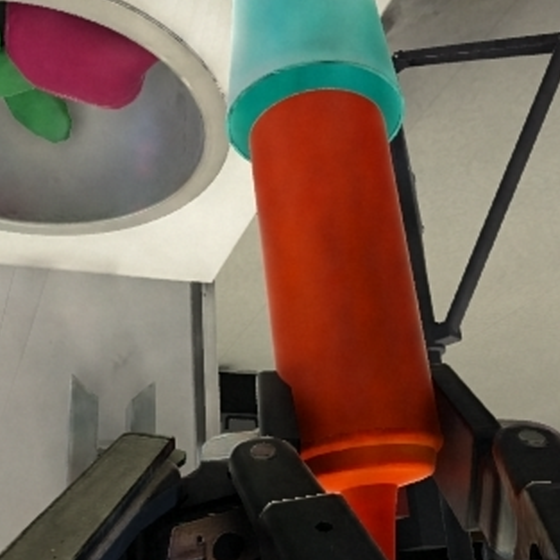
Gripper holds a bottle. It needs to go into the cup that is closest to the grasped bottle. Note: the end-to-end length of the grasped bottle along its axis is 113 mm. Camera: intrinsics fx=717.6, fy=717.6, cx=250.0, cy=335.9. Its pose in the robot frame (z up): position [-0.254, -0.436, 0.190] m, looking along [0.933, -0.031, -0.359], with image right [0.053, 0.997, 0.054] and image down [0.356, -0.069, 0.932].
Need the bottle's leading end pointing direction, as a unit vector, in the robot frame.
[0.01, -0.03, -1.00]
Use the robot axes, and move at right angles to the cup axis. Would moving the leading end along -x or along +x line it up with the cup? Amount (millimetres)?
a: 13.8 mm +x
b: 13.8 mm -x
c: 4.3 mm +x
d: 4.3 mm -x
c
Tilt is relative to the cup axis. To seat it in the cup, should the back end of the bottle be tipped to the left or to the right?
left
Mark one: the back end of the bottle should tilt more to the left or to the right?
left
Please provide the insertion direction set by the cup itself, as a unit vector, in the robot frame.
[0.00, 0.00, -1.00]
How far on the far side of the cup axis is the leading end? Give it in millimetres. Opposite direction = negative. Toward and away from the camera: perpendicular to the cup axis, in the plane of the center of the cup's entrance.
-4.3
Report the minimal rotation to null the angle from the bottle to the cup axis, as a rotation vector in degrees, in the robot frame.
[2, 1, 0]
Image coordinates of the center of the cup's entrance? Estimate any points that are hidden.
[314, 124]
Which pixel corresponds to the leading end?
[315, 132]
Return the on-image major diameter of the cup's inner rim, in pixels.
172 px
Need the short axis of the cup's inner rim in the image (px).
106 px
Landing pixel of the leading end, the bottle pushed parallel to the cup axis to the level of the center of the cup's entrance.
[314, 114]
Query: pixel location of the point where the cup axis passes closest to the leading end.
[316, 142]
